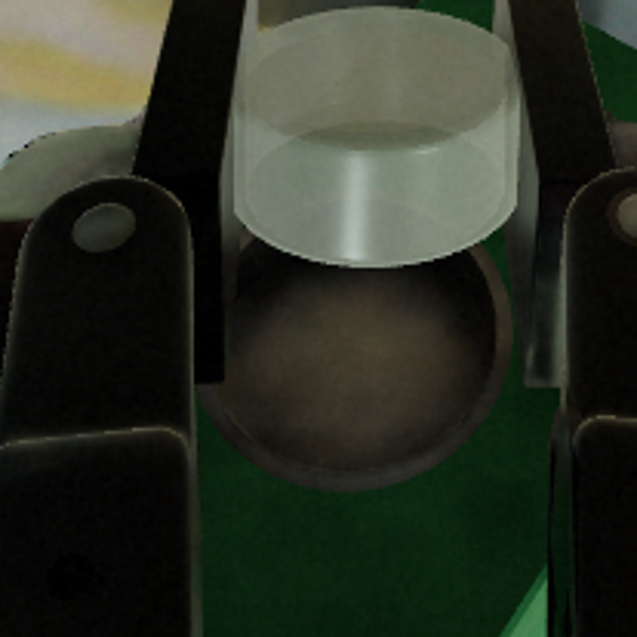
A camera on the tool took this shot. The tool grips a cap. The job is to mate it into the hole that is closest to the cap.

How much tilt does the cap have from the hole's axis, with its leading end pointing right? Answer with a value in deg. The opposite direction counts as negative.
-1
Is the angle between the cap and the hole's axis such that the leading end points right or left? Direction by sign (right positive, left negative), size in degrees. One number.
-1
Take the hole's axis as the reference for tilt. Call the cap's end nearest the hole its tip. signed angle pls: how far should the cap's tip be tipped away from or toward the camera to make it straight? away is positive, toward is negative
+22°
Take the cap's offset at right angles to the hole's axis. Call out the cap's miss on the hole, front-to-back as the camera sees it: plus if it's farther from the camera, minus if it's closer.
-4.1 mm
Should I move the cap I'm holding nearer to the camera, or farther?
I should move it farther.
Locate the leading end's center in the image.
(375, 184)
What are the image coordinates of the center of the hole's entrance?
(352, 324)
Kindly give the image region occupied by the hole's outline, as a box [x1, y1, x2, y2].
[205, 199, 496, 473]
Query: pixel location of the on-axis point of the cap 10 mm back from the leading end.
(375, 84)
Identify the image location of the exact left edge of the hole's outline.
(205, 330)
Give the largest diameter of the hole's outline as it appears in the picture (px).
293 px
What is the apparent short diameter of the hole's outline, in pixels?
271 px
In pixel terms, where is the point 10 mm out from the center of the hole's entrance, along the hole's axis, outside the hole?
(350, 264)
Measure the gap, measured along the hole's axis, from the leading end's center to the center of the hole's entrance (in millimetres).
27.6 mm
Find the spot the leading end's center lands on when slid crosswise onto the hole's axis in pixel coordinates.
(348, 149)
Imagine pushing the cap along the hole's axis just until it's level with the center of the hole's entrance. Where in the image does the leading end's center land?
(376, 360)
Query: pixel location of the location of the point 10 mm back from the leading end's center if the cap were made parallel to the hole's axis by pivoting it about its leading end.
(374, 111)
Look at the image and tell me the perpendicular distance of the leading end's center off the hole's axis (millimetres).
4.8 mm
